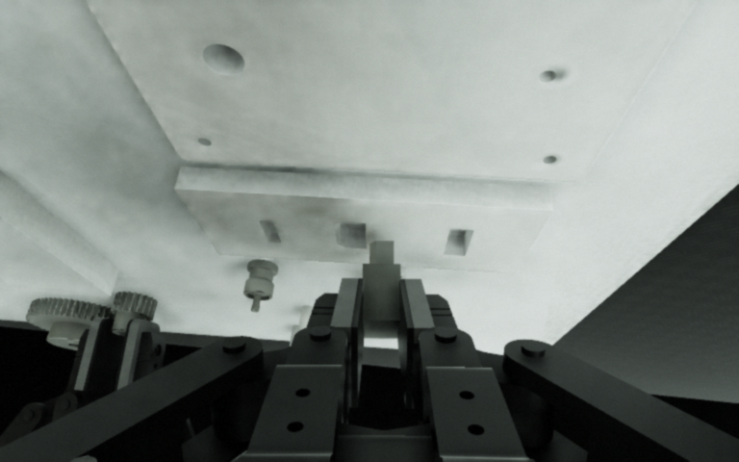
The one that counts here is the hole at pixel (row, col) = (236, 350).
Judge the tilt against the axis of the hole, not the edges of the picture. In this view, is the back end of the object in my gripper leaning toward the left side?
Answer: No
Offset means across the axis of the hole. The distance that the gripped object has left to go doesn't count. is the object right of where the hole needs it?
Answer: yes
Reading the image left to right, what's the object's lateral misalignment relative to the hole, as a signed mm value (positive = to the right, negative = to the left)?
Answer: +11 mm
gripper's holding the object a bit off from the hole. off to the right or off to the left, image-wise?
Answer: to the right
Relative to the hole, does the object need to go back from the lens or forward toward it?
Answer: Back from the lens, 5 mm.
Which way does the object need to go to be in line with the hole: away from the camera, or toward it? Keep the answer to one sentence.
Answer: It needs to go away from the camera.
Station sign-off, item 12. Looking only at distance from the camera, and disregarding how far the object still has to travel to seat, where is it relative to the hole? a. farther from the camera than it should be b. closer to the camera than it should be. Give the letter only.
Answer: b
